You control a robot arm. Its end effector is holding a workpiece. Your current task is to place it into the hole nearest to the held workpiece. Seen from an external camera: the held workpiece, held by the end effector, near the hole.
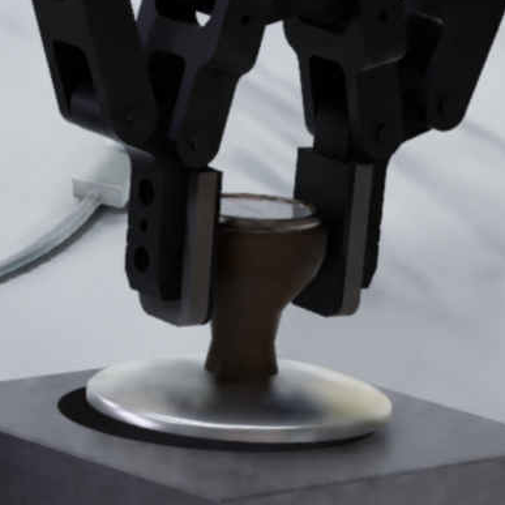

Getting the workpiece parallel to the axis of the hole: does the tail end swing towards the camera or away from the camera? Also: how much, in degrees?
0.5° away
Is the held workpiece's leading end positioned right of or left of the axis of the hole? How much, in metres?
0.0048 m right
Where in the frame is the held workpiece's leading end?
(238, 405)
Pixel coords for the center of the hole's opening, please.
(217, 414)
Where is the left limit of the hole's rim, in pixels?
(57, 403)
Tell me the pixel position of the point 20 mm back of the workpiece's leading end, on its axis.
(244, 323)
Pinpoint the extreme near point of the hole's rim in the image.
(214, 450)
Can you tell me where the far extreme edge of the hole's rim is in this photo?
(220, 379)
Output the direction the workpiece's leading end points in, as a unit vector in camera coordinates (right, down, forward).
[-0.07, 0.98, 0.20]
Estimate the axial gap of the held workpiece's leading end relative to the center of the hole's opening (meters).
0.0028
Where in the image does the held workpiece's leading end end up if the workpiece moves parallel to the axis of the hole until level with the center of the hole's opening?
(237, 416)
